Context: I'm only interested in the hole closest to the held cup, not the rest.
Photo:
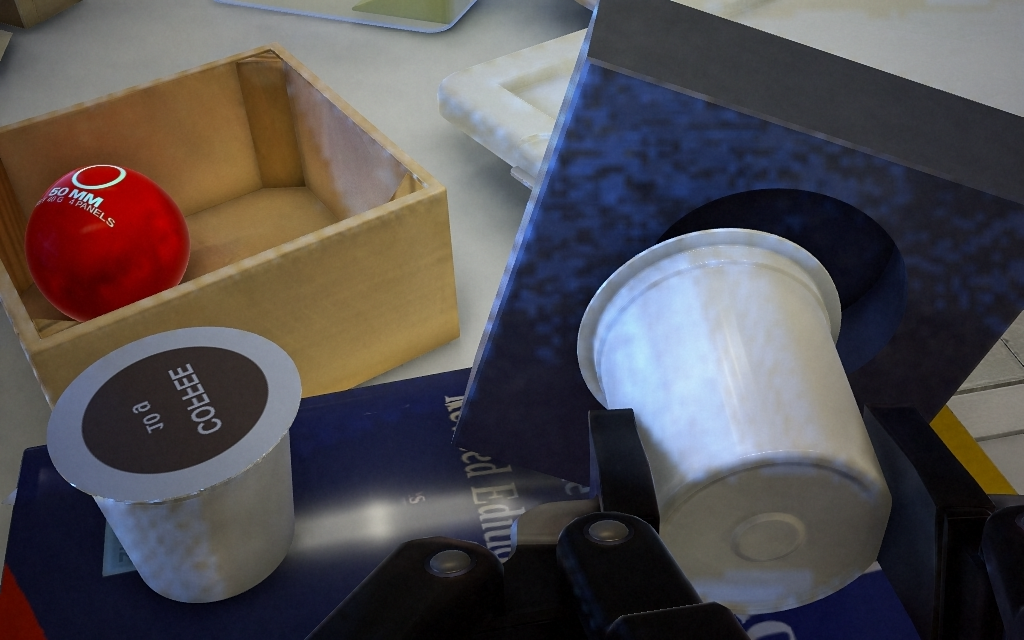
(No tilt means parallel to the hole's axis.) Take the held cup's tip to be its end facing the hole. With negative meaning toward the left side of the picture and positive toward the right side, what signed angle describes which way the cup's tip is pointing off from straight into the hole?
-12°
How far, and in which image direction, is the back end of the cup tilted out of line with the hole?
12° to the right
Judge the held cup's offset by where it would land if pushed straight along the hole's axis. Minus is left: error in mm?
-11.1 mm
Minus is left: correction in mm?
11.1 mm
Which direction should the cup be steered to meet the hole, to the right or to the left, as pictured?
It should be steered to the right.
